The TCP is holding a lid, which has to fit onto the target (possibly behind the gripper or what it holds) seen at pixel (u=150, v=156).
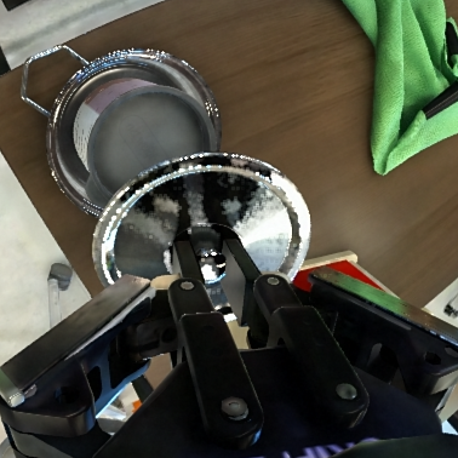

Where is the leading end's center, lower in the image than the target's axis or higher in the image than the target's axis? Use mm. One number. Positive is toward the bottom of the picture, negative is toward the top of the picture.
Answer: 33.9
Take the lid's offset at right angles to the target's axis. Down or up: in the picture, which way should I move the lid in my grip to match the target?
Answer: up
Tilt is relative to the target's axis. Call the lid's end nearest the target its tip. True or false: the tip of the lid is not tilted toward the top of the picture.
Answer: False
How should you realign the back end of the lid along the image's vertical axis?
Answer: Tilt it up
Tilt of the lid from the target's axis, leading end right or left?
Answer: Right
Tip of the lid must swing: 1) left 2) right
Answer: 1
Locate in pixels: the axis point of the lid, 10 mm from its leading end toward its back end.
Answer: (207, 265)
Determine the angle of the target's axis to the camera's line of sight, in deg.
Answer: 23°
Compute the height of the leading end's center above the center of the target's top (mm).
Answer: 36.4 mm
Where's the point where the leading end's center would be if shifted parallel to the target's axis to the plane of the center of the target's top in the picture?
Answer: (175, 217)
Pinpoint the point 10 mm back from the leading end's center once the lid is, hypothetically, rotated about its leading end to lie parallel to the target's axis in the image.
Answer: (213, 261)
